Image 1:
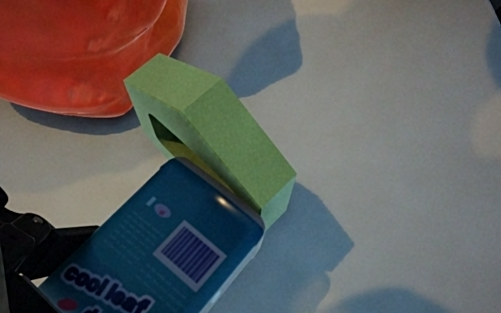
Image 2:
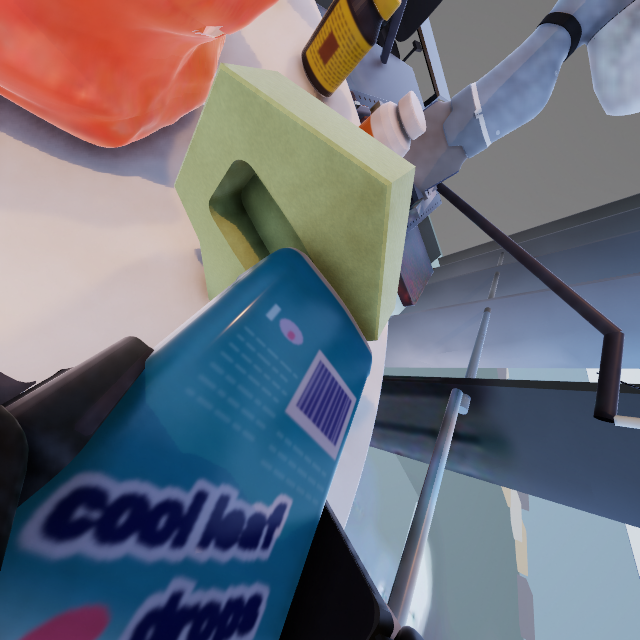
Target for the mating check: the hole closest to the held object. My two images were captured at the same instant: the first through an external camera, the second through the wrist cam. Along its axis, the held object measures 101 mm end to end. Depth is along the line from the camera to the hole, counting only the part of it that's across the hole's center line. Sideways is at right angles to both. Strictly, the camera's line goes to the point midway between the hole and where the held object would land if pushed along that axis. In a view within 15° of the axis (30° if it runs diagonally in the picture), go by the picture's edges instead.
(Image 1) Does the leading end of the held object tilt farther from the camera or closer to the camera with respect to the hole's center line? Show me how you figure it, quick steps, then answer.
If it were straight, the held object would be seen about 78° from end-on
It's seen about 73° from end-on
Its back end leans 78 - 73 = 5° closer to the camera, so its leading end points farther from the camera
Answer: Farther
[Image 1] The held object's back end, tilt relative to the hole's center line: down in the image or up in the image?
Down
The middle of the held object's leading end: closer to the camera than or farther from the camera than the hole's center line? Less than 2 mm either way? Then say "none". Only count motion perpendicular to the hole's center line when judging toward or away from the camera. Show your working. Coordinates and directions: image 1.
Image 1: leading end at (222, 196), hole at (192, 164)
Image 2: leading end at (315, 311), hole at (270, 260)
Let g be the gap along the axis, d the offset away from image 1's camera, and s the offset downward in image 1
s ≈ 22.2 mm
In image 1 it looks -0.4 mm out along the axis: 0.98 g + 0.21 d - 0.01 s = -0.4
In image 2 it looks -3.5 mm out along the axis: 0.78 g + 0.6 d + 0.2 s = -3.5
Solving: g = 3.7 mm, d = -18.0 mm
Answer: Closer
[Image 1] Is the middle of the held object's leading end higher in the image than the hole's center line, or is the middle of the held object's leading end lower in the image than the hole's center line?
Lower
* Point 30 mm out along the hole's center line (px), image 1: (149, 202)
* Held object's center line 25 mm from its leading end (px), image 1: (188, 233)
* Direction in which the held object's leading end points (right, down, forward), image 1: [0.63, -0.67, 0.40]
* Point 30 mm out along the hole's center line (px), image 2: (213, 298)
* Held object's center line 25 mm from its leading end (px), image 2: (285, 357)
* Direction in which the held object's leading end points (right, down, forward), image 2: [0.41, -0.65, 0.64]
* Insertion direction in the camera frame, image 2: [0.51, -0.59, 0.62]
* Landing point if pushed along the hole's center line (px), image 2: (320, 306)
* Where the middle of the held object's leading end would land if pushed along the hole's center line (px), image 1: (228, 191)
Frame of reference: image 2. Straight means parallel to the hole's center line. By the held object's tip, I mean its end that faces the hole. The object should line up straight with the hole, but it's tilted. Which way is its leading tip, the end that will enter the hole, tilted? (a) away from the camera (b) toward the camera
a
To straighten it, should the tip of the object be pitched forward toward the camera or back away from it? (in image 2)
The tip should be pitched forward toward the camera.
